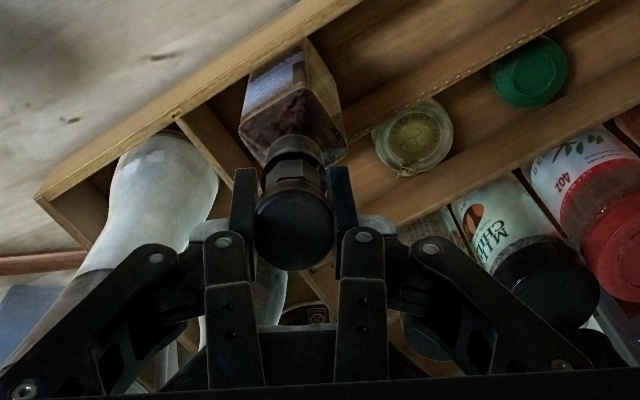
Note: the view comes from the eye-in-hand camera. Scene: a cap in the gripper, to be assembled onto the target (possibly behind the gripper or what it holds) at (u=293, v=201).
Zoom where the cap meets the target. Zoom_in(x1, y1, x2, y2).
zoom_in(190, 140, 350, 300)
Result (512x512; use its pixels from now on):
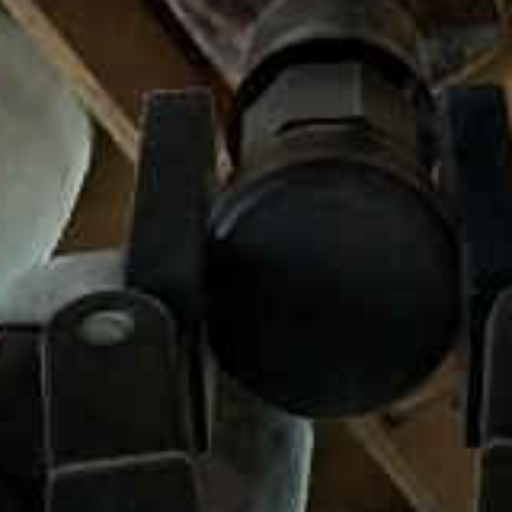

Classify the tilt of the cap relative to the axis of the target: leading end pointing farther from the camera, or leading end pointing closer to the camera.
farther

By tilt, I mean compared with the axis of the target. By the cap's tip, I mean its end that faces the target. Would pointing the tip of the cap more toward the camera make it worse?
No

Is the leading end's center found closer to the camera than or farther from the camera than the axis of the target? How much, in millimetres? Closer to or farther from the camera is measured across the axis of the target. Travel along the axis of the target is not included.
closer, 3 mm
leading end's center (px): [329, 244]
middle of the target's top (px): [332, 196]
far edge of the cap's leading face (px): [330, 361]
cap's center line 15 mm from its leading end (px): [331, 285]
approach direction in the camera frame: [-0.04, -0.50, 0.87]
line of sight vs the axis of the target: 30 degrees
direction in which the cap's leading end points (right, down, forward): [-0.06, -0.25, 0.97]
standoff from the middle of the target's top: 15 mm
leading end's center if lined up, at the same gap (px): [332, 264]
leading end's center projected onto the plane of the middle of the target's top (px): [329, 177]
